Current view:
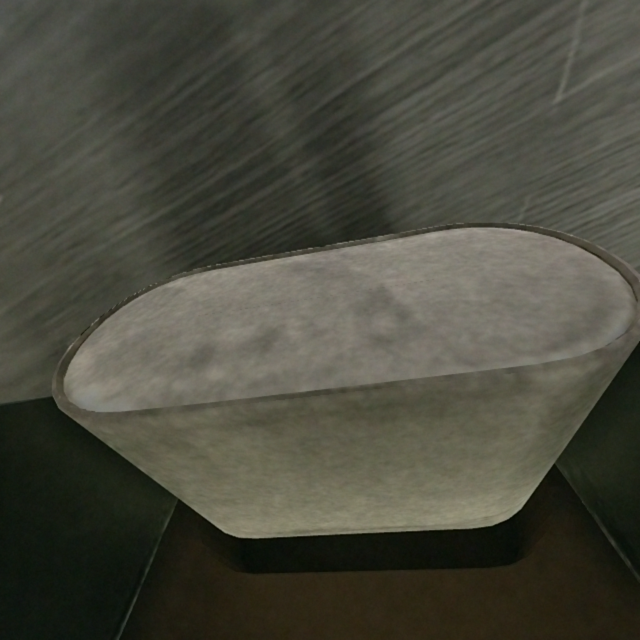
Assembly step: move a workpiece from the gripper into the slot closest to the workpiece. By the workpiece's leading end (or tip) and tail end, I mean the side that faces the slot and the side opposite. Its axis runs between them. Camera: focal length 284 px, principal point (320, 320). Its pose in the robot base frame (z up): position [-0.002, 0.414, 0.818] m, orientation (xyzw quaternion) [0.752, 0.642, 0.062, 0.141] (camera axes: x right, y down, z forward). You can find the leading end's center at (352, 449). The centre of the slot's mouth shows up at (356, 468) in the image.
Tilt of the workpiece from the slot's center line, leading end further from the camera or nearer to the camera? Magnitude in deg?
0 degrees
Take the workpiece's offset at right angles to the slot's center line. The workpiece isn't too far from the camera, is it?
Yes, it is.
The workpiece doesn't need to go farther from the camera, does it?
No, it doesn't.
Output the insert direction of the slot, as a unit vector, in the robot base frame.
[0.93, 0.00, -0.37]
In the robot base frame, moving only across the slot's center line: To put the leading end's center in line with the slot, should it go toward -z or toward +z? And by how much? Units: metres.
0.0029 m +z
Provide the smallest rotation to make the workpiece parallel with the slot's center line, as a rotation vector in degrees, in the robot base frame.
[0, 0, 0]
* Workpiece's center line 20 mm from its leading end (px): (338, 397)
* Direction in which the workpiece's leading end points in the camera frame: [0.19, 0.76, 0.62]
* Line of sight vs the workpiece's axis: 27 degrees
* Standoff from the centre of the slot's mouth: 0.0025 m
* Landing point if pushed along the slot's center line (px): (353, 455)
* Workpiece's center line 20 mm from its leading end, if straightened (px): (339, 397)
